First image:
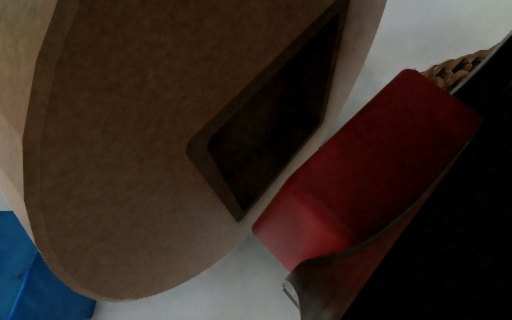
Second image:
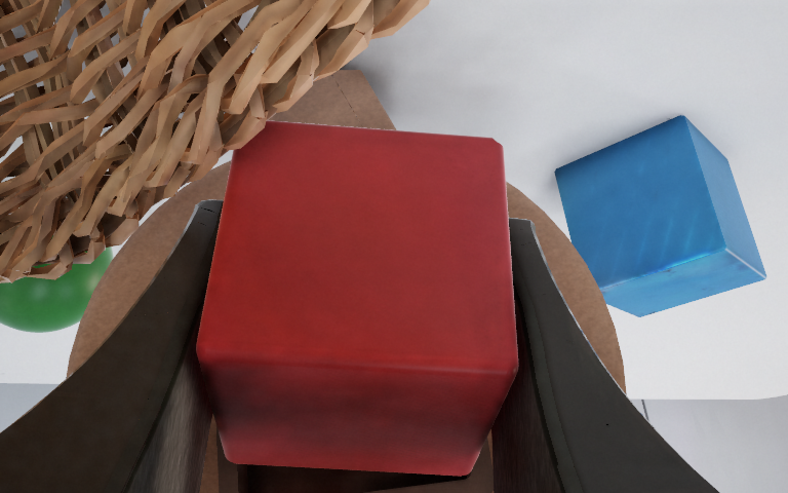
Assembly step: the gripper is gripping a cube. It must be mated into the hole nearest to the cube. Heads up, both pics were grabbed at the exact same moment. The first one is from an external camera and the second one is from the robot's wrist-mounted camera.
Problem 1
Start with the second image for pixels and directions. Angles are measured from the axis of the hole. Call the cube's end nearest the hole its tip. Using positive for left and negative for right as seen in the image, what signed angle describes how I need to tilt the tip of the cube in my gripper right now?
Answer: -4°

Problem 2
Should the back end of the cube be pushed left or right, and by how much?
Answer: Left, 4°

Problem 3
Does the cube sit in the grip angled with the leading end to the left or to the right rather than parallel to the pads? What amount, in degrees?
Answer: 0 degrees

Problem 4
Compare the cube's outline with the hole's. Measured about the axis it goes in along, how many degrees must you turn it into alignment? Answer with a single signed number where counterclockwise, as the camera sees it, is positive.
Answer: +9 degrees

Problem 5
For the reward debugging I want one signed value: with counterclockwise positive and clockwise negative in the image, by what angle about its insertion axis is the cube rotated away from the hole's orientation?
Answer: -9°

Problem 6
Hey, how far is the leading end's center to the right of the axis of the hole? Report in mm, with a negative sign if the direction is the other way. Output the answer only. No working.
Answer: 3

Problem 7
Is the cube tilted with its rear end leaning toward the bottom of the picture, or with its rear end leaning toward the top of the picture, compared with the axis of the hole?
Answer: up
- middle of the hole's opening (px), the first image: (283, 130)
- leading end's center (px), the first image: (316, 158)
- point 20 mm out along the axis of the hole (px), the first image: (336, 162)
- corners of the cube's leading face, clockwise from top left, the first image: (284, 179), (409, 61), (329, 150), (248, 229)
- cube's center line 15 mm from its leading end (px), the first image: (354, 194)
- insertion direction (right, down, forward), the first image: [-0.76, -0.53, 0.37]
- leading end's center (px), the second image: (355, 362)
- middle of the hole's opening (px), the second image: (346, 377)
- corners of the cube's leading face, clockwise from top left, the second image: (255, 260), (464, 275), (470, 479), (224, 465)
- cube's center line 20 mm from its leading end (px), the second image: (360, 315)
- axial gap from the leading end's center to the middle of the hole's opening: 15 mm
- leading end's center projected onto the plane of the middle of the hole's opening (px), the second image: (357, 377)
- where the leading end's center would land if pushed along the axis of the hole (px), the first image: (278, 135)

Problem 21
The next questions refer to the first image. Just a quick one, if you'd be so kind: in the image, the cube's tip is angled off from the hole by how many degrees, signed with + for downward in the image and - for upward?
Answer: -11°

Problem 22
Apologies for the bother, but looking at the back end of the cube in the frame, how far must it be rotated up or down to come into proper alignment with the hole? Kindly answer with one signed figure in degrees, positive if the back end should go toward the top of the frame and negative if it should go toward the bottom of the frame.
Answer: +11°

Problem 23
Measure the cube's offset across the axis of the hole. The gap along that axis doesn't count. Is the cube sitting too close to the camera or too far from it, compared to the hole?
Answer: Too close

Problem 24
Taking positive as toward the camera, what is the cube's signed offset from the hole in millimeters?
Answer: +2 mm
